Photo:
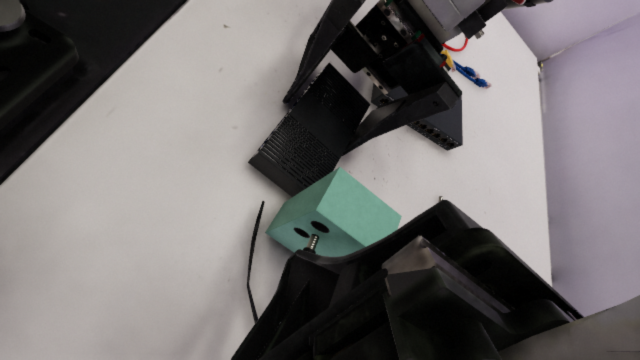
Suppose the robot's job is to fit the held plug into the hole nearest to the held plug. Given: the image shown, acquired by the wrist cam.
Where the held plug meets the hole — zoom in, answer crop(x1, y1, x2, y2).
crop(280, 180, 380, 280)
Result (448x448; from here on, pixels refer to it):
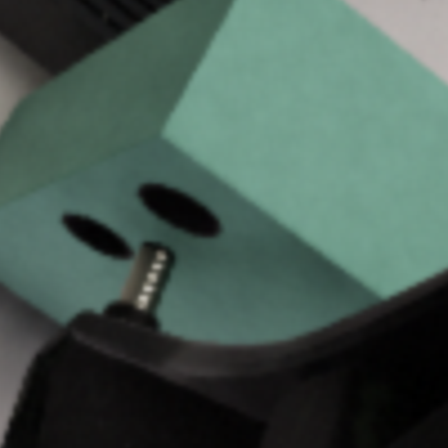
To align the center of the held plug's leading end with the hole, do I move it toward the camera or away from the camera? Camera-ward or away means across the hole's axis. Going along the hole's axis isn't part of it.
toward
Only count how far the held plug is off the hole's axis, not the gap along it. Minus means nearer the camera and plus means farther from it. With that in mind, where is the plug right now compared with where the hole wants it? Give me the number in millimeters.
+9 mm
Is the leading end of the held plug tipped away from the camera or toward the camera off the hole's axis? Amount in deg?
away, 2.4 deg
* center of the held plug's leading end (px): (159,250)
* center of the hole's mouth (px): (179,210)
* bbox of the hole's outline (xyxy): [142, 186, 216, 234]
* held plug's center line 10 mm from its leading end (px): (134,313)
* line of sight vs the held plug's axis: 68.6 deg
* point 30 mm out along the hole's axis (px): (74,408)
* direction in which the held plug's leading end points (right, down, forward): [0.34, -0.77, 0.54]
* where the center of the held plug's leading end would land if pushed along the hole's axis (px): (168,231)
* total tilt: 6.4 deg
